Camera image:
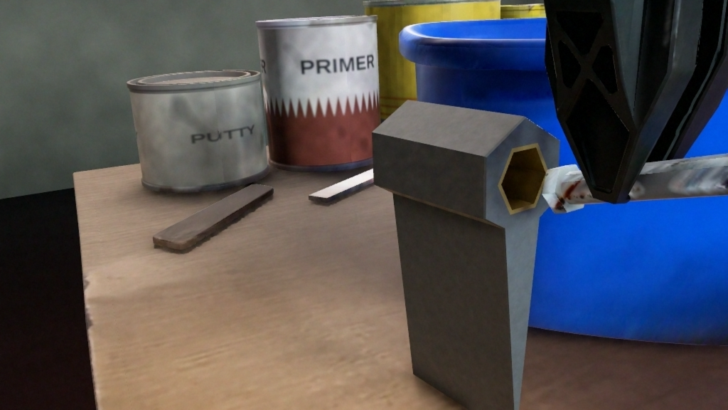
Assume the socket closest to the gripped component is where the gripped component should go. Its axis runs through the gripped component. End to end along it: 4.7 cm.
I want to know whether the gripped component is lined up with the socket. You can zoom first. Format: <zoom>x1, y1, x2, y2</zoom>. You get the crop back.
<zoom>428, 100, 728, 400</zoom>
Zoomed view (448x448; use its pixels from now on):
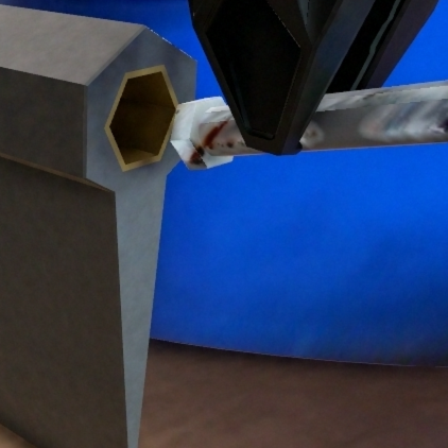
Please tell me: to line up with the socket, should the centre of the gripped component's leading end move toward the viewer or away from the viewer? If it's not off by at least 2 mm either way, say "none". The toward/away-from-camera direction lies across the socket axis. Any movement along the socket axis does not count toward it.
Toward
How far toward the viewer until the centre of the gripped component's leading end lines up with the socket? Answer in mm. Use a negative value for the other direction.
+2.8
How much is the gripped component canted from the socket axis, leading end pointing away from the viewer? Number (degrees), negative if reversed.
+7
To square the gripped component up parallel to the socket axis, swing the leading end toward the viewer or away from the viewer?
Toward
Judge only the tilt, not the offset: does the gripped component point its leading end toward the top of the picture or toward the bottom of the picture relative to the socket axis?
Down
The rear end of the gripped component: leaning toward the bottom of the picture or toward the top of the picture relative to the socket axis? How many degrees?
Up, 14°
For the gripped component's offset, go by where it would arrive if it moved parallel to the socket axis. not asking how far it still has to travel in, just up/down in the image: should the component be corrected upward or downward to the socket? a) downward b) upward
b
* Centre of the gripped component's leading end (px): (194, 134)
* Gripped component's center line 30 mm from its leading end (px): (375, 117)
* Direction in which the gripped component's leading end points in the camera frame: [-0.53, 0.05, 0.85]
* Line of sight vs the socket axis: 51°
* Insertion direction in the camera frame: [-0.58, -0.21, 0.78]
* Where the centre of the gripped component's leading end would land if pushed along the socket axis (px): (153, 124)
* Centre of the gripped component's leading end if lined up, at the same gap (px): (184, 127)
